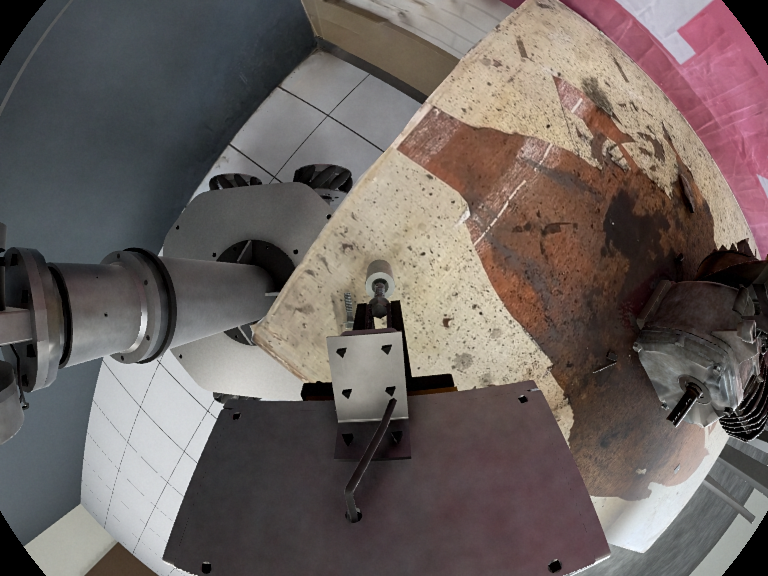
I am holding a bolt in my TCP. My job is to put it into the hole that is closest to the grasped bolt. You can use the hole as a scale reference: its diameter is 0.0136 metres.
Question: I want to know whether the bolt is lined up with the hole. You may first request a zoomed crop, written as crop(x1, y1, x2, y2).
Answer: crop(340, 250, 440, 350)
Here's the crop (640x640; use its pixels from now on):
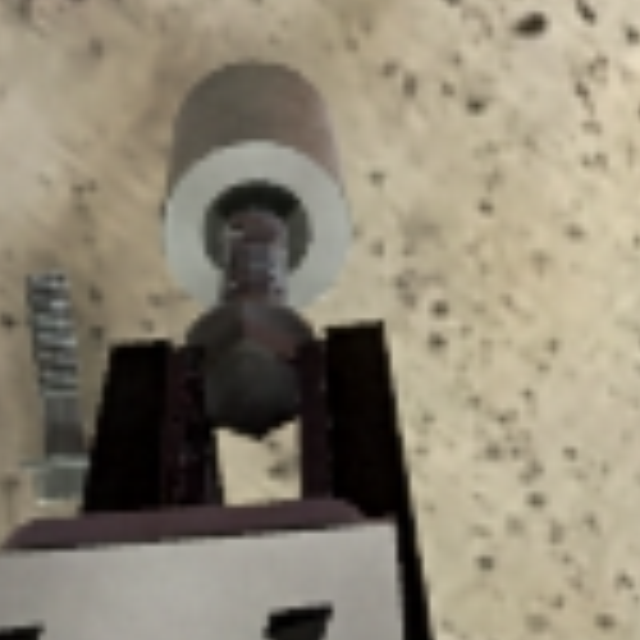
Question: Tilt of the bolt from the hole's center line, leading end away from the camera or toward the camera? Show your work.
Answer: If it were straight, the bolt would be seen about 18° from end-on
It's seen about 26° from end-on
Its tail end leans 26 - 18 = 8° away from the camera, so its leading end points toward the camera
=> toward
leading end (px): (254, 237)
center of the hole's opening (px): (256, 233)
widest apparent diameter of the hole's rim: 111 px
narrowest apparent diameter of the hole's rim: 105 px
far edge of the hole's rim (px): (257, 285)
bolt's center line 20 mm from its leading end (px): (252, 315)
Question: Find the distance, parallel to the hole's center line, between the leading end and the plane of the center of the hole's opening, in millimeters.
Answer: Unclear from this far: roughly 0 to 22 mm. A closer look would help.
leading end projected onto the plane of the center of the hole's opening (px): (254, 230)
